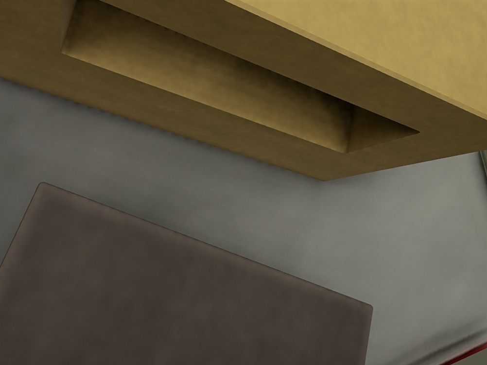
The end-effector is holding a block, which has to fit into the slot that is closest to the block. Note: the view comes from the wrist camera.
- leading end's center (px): [207, 256]
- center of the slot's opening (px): [242, 92]
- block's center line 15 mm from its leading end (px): [185, 330]
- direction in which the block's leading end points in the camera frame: [0.26, -0.90, 0.35]
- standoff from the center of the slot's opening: 33.3 mm
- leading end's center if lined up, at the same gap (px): [205, 255]
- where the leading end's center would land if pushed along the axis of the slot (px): [240, 108]
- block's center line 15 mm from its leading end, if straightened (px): [191, 330]

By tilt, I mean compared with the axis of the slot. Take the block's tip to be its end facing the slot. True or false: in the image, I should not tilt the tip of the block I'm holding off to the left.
False

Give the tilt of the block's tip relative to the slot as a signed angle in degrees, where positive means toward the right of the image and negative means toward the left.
+4°

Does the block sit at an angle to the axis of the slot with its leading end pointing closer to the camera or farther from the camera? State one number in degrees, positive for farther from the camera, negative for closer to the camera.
9

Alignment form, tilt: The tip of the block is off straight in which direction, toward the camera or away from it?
The tip is off straight by 9° away from the camera.

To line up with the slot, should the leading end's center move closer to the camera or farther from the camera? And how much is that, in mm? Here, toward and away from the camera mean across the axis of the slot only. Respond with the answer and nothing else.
8.9 mm closer

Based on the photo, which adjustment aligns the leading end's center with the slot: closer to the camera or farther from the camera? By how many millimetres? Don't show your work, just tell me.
8.9 mm closer

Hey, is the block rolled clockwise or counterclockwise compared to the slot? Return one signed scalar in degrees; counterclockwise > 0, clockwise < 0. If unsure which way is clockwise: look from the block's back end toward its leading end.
-1

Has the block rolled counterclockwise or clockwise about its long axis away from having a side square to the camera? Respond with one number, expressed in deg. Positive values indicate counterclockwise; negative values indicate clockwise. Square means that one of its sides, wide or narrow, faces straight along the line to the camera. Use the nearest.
-20
